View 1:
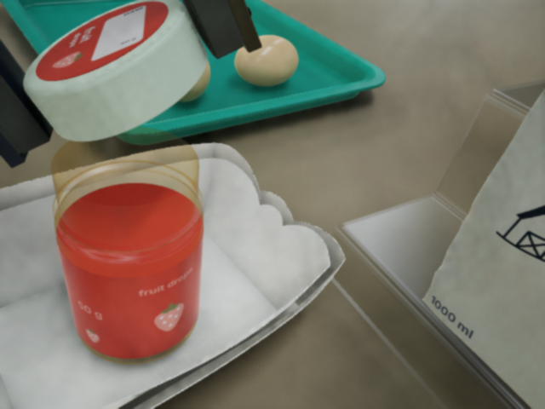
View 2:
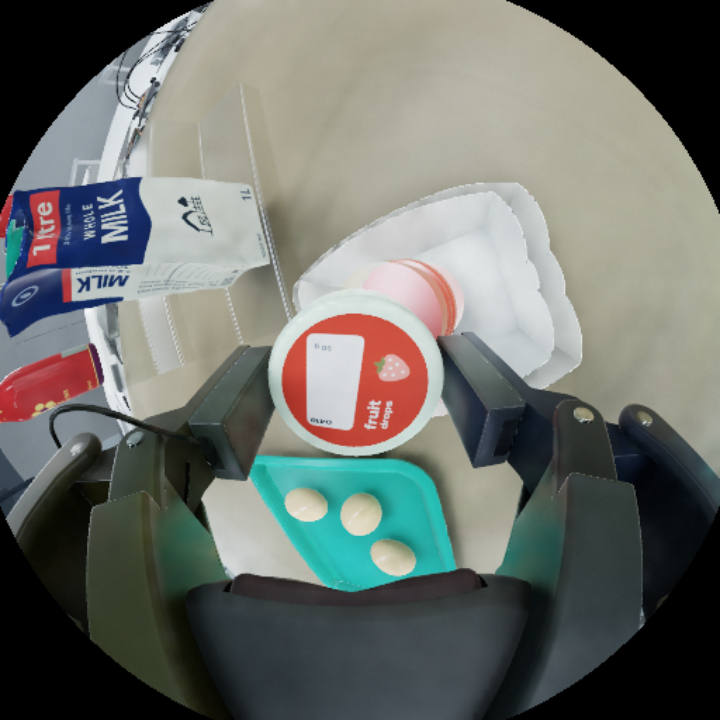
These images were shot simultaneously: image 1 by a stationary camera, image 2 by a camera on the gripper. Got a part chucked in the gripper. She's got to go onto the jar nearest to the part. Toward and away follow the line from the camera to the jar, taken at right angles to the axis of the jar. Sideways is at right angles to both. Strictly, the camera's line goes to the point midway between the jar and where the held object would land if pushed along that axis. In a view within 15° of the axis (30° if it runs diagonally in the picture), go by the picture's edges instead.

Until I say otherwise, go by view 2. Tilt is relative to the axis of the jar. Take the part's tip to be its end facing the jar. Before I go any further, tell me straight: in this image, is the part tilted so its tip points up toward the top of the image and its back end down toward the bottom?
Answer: Yes
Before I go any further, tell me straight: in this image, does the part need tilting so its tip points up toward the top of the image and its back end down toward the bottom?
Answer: No
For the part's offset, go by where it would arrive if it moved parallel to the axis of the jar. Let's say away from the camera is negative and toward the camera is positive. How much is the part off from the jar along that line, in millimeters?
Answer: -10 mm
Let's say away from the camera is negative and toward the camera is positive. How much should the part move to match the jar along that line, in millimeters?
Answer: +10 mm
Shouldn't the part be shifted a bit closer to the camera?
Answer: Yes
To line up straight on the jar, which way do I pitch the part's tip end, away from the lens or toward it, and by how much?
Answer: Toward the lens, 22°
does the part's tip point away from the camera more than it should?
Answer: yes
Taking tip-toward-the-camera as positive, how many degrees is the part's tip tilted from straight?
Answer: -22 degrees
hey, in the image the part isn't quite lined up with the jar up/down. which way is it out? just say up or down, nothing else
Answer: down
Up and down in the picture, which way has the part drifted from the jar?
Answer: Down
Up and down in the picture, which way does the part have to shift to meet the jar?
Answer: Up
